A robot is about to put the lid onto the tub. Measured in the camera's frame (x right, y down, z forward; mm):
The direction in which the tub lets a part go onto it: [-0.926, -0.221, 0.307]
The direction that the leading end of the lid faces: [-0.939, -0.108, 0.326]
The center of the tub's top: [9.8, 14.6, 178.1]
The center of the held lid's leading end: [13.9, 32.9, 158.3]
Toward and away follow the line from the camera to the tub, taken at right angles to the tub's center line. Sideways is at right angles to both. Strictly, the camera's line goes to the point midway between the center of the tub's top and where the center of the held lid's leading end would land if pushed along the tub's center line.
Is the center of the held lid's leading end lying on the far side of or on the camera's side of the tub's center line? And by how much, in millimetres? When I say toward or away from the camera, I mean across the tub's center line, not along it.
camera's side, 14 mm
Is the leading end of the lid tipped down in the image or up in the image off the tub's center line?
down
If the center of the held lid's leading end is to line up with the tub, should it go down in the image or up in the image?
up
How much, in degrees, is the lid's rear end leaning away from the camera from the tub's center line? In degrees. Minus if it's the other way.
-2
